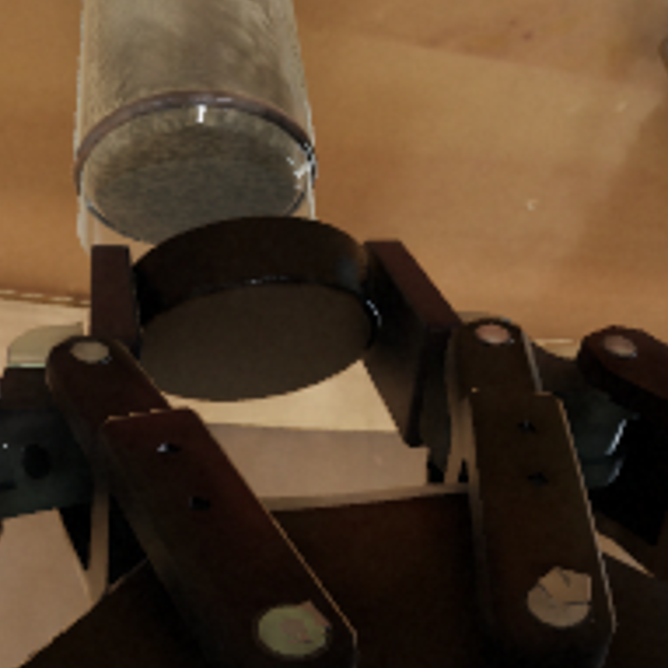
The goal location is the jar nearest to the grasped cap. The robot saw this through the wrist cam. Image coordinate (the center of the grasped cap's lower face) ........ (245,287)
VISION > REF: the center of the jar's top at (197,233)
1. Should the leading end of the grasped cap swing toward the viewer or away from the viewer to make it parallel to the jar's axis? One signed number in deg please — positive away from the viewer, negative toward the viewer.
0
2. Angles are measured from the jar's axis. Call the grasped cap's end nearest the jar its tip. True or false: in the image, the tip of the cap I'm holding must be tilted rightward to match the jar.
True
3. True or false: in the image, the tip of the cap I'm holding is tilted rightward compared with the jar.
False
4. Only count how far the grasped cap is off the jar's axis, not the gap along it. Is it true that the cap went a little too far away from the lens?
Yes
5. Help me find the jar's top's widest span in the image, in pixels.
238 px
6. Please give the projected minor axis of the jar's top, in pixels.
133 px
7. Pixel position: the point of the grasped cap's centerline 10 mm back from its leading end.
(251,337)
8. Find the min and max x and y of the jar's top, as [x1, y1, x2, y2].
[78, 159, 315, 292]
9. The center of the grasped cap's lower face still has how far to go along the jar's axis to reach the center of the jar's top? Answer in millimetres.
3.5 mm
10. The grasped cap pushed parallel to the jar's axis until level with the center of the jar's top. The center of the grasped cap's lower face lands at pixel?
(244,270)
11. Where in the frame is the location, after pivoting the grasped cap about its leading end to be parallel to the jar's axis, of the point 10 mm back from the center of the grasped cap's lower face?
(247,337)
